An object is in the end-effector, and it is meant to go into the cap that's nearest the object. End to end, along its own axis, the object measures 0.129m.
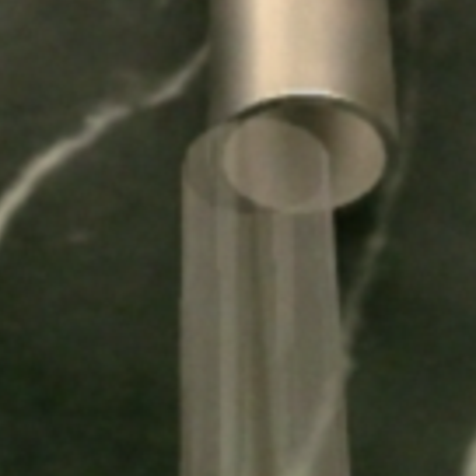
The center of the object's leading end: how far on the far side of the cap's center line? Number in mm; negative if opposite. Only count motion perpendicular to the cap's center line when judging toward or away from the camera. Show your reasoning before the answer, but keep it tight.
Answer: Leading end at (256, 167), cap at (304, 159)
Gap along the axis ≈ 2.7 mm
Pushed straight in, it lands at (255, 138)
Its miss has a component of 22.6 px toward the camera
Scale that way ≈ 9.22 px/mm
Offset = 22.6 / 9.22 = 2.5 mm
Final answer: -2.5
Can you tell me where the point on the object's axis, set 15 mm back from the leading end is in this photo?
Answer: (260, 345)
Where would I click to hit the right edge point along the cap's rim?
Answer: (386, 157)
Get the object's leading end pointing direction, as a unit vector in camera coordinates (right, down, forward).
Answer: [0.00, -0.66, 0.76]
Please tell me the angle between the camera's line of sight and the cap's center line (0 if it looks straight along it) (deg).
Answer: 49°
